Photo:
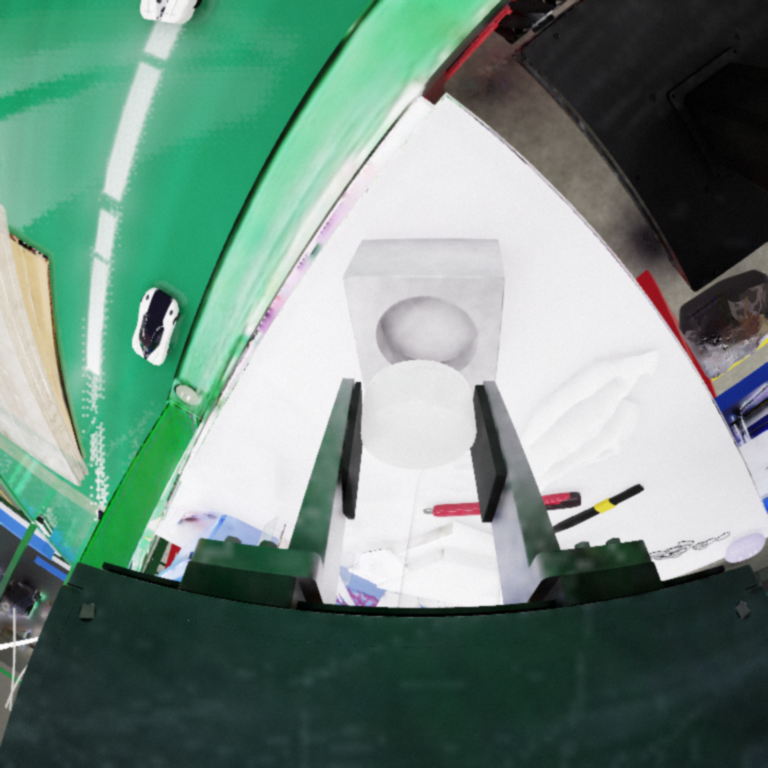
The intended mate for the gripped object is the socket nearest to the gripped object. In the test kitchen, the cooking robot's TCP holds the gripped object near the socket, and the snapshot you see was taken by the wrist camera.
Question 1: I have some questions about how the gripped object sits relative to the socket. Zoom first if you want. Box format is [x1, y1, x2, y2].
[280, 220, 510, 450]
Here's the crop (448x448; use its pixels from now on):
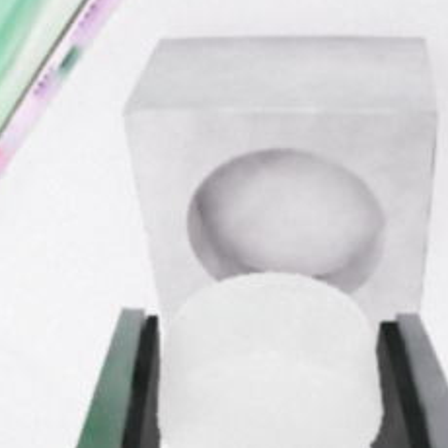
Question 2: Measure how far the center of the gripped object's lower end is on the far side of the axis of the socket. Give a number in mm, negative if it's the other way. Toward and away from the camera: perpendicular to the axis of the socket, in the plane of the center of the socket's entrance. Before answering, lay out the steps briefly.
Leading end at (268, 348), socket at (286, 234)
Gap along the axis ≈ 31.1 mm
Pushed straight in, it lands at (283, 243)
Its miss has a component of 8.8 px farther from the camera
Scale that way ≈ 3.69 px/mm
Offset = 8.8 / 3.69 = 2.4 mm
Answer: 2.4
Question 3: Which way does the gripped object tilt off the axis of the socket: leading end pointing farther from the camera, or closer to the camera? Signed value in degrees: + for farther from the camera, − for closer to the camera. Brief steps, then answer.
Leading end at (268, 348)
10 mm back along its center line: (269, 390)
If it were straight, that would be at (261, 389)
The difference has a component of 0.8 px farther from the camera
At about 3.69 px/mm, that's 0.8 / 3.69 = 0.2 mm
Its tail end leans asin(0.2 / 10) = 1° that way, so its leading end points closer to the camera
Answer: -1
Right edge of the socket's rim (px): (385, 249)
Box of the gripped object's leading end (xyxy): [164, 271, 371, 411]
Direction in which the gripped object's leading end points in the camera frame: [0.03, -0.72, 0.69]
